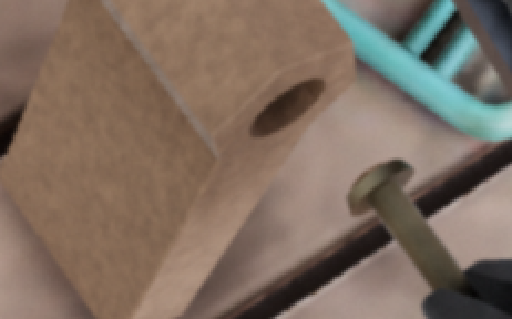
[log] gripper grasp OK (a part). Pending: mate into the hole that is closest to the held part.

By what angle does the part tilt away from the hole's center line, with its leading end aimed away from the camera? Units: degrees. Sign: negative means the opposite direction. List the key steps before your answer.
Leading end at (369, 174)
10 mm back along its center line: (413, 234)
If it were straight, that would be at (414, 233)
The difference has a component of 0.3 px farther from the camera
At about 1.77 px/mm, that's 0.3 / 1.77 = 0.2 mm
Its rear end leans asin(0.2 / 10) = 1° that way, so its leading end points closer to the camera
Final answer: -1
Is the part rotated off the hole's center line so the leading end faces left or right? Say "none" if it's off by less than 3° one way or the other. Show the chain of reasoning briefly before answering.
Leading end at (369, 174)
10 mm back along its center line: (413, 234)
If it were straight, that would be at (414, 233)
The difference has a component of 1.1 px left
At about 7.69 px/mm, that's 1.1 / 7.69 = 0.1 mm
Its rear end leans asin(0.1 / 10) = 1° that way, so its leading end points right
Final answer: none
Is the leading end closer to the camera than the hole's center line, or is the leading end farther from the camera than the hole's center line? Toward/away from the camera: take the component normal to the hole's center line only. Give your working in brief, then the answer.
Leading end at (369, 174), hole at (287, 108)
Gap along the axis ≈ 15.0 mm
Pushed straight in, it lands at (304, 88)
Its miss has a component of 6.3 px closer to the camera
Scale that way ≈ 2.41 px/mm
Offset = 6.3 / 2.41 = 2.6 mm
Final answer: Closer
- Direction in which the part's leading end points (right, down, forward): [-0.58, -0.79, 0.21]
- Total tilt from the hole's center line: 1°
